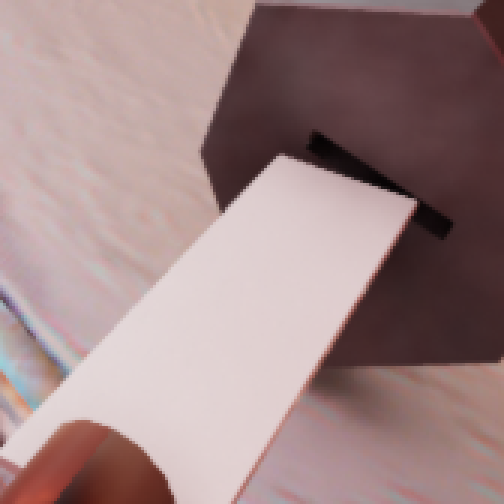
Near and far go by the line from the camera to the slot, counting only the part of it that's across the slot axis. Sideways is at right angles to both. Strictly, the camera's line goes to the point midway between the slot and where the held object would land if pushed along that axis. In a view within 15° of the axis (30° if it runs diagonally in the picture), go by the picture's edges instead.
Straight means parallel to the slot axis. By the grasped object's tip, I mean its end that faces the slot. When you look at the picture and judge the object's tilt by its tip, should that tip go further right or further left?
The tip should go further right.

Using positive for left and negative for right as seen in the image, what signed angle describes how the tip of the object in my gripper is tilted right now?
3.2°

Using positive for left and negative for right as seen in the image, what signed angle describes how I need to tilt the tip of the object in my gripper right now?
-3.2°

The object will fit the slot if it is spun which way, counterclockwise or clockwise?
clockwise

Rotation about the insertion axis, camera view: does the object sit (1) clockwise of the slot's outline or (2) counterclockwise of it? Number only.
2

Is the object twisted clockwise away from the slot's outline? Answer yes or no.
No

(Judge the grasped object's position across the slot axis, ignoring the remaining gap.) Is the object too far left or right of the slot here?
left

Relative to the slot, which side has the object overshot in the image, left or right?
Left

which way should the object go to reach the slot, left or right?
right

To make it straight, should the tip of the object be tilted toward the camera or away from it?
The tip should be tilted 7.1° toward the camera.
